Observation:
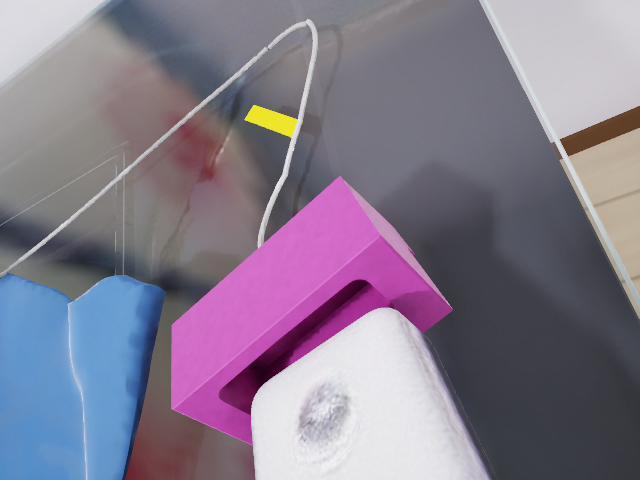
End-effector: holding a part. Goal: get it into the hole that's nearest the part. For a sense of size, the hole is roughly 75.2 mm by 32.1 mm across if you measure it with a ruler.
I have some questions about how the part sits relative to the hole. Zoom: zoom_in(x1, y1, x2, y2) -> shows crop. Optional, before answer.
zoom_in(130, 140, 470, 480)
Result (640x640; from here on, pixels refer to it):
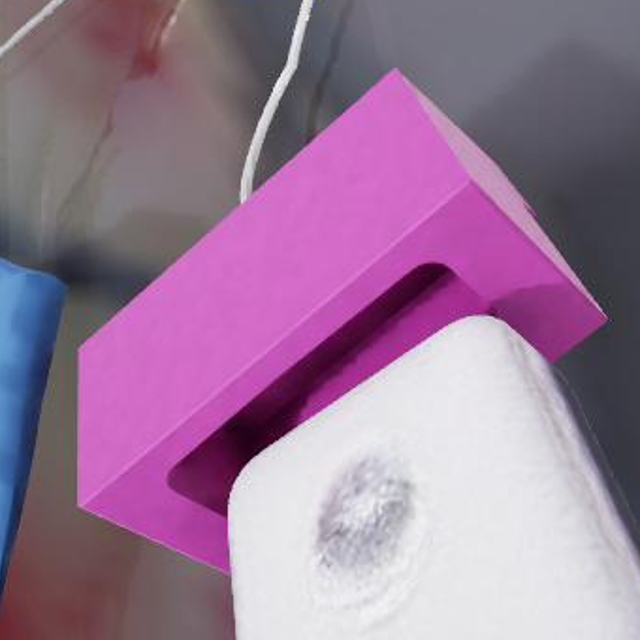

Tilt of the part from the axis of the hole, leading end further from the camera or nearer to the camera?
nearer

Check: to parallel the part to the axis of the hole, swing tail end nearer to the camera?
yes

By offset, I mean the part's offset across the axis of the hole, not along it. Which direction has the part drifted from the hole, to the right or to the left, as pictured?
It has drifted to the right.

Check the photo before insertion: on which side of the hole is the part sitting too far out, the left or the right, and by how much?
The right, 8.7 mm

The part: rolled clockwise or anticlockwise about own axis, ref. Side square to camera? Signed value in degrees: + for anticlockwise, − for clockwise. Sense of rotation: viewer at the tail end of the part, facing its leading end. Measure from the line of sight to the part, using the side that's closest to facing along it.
28

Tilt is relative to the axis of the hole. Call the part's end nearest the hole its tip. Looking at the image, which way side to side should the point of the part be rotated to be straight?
Left

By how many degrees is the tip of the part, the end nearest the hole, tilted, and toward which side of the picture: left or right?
5° to the right

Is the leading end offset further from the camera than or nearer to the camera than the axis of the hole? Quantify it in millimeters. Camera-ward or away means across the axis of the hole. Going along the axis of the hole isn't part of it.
further, 2.5 mm

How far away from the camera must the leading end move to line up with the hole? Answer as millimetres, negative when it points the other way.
-2.5

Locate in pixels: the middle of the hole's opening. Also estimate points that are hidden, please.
(337, 404)

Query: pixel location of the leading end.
(384, 409)

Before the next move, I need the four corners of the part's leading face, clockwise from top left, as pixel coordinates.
(240, 458), (465, 305), (528, 360), (314, 498)

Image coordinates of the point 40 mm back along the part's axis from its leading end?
(432, 595)

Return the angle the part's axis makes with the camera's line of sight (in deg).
53°

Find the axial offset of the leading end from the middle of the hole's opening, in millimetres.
3.5 mm

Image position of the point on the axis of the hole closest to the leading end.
(341, 417)

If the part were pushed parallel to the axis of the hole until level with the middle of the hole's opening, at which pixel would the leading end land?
(379, 397)
